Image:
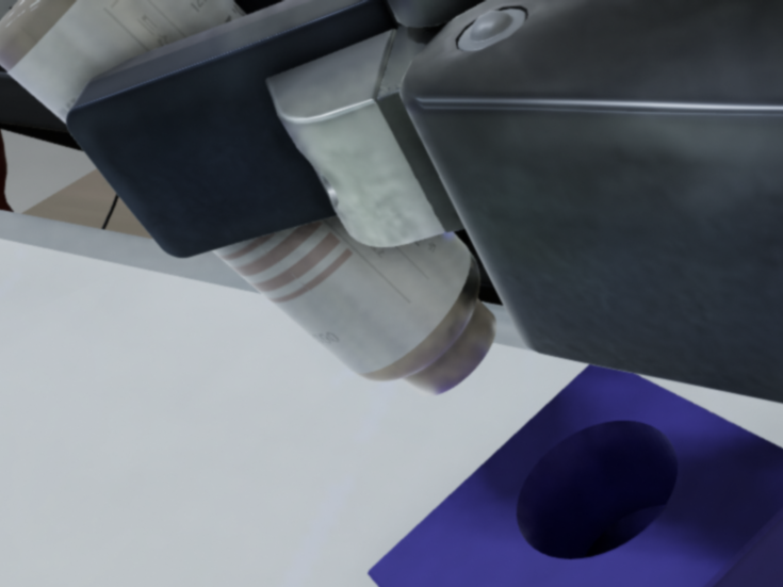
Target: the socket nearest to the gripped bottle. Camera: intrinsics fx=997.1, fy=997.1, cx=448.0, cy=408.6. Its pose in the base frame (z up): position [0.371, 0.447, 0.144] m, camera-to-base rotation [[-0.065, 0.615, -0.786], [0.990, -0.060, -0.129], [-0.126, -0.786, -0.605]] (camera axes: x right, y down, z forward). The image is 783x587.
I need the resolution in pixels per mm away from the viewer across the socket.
4.9
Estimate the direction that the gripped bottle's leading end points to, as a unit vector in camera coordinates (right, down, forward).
[0.64, 0.58, 0.51]
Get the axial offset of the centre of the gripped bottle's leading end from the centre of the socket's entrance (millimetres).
20.1 mm
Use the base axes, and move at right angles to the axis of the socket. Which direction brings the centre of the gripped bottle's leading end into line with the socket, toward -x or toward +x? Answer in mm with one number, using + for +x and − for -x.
15.4
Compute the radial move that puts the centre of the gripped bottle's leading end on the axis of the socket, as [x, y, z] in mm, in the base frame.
[15.4, 11.5, 3.5]
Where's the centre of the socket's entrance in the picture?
(594, 486)
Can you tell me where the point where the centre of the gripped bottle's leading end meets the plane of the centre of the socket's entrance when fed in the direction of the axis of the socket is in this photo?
(516, 440)
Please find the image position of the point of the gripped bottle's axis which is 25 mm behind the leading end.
(334, 237)
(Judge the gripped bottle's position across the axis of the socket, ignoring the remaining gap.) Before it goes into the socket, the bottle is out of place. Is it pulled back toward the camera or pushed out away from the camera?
Pushed out
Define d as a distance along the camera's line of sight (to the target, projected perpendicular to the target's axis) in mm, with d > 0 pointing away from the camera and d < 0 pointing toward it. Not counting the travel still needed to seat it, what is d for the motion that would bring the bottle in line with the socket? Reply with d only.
-18.7
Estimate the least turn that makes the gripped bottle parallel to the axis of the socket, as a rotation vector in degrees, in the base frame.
[-10, -1, 0]
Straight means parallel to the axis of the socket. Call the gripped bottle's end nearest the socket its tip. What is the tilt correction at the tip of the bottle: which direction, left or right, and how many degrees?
Left, 9°
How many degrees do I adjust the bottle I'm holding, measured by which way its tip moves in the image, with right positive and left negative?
-9°
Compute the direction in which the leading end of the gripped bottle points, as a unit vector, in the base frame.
[-0.09, 0.53, -0.84]
